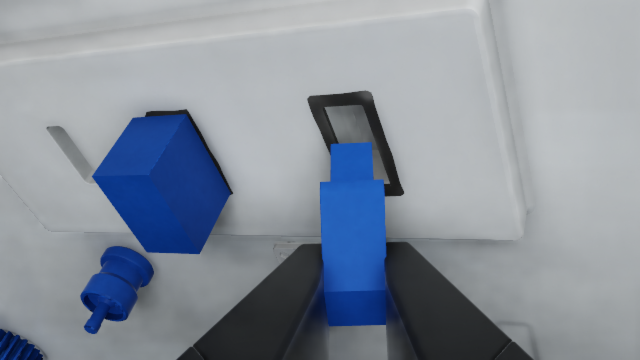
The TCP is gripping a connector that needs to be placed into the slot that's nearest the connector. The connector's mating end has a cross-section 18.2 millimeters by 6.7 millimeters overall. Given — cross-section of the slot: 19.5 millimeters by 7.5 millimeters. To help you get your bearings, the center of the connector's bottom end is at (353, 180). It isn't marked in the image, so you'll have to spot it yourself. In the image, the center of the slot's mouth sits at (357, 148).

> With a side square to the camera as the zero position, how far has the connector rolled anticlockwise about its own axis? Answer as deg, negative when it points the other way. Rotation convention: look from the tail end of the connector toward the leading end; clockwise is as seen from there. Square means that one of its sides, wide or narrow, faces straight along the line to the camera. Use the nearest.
1
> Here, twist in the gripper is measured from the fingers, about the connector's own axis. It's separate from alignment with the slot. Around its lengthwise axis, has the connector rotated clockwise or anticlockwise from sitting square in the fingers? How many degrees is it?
0°
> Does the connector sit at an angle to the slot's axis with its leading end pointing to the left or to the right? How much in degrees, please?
left, 16°
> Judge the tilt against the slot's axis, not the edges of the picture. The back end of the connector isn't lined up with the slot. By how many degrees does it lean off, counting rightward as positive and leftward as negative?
+16°
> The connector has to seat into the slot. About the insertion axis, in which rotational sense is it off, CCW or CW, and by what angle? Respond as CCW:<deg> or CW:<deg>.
CW:15
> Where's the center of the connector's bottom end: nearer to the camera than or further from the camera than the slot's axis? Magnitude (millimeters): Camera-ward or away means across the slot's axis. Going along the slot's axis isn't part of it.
further, 2.5 mm
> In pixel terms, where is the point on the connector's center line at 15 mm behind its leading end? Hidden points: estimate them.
(355, 250)
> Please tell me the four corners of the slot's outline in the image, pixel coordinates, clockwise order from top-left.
(321, 106), (362, 104), (391, 187), (353, 187)
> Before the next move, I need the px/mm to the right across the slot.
5.7
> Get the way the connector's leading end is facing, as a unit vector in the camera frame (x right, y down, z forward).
[0.01, -0.74, 0.67]
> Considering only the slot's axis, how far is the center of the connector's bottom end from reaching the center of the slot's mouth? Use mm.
5.2 mm
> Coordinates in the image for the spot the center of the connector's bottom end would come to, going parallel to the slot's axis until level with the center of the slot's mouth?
(360, 159)
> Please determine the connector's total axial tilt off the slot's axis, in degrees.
16°
